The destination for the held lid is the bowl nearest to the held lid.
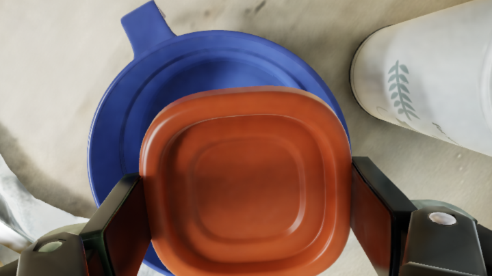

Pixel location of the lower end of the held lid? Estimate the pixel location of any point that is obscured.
(247, 187)

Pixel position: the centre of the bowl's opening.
(218, 166)

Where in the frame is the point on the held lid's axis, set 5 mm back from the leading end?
(247, 193)

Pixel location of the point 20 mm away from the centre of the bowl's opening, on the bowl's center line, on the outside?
(214, 182)

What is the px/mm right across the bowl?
2.5

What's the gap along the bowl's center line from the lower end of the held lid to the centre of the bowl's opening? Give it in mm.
23 mm

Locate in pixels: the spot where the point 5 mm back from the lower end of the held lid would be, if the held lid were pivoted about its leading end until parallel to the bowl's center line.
(247, 192)

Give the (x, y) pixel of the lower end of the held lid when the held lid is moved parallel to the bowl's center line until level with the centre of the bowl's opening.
(246, 168)

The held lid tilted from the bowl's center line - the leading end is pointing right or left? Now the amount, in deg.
left, 1°

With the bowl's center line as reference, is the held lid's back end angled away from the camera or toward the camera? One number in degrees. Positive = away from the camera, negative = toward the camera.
5

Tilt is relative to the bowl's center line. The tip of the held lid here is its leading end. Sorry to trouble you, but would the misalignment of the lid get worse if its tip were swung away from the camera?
No
